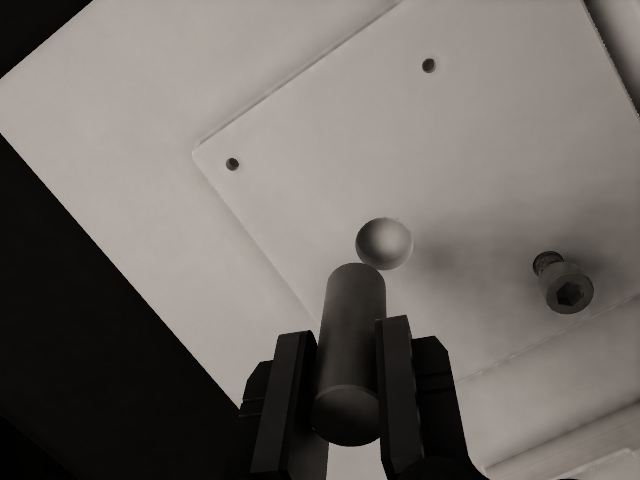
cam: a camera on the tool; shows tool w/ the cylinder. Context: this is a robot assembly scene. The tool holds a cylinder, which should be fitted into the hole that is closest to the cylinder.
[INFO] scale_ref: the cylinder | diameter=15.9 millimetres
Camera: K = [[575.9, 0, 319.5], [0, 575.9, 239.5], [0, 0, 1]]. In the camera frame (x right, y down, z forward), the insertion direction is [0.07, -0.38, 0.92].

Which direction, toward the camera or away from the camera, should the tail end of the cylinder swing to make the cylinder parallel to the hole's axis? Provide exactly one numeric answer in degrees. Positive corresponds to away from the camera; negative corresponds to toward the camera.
-3.9
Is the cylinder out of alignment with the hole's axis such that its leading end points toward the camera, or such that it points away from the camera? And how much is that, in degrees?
Toward, 3.9°
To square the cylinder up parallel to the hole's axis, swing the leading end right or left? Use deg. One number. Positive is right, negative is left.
-1.5
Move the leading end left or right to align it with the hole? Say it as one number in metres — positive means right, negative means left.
0.008
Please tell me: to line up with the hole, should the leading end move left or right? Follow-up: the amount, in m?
Right, 0.008 m
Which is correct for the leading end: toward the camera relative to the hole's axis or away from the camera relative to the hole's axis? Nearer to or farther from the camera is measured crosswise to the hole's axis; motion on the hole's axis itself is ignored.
Away
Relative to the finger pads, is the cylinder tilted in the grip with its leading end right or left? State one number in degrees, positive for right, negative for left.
-0.5
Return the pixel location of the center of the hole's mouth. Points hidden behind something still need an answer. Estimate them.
(384, 244)
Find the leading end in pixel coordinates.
(356, 287)
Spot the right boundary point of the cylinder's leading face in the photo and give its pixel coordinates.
(385, 287)
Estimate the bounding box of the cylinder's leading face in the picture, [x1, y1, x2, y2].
[326, 261, 385, 312]
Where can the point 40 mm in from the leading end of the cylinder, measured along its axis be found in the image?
(350, 386)
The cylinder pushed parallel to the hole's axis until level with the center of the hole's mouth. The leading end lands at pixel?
(356, 255)
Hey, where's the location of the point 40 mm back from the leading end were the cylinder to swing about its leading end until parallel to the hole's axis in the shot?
(354, 375)
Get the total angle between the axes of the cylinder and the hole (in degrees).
4.2°
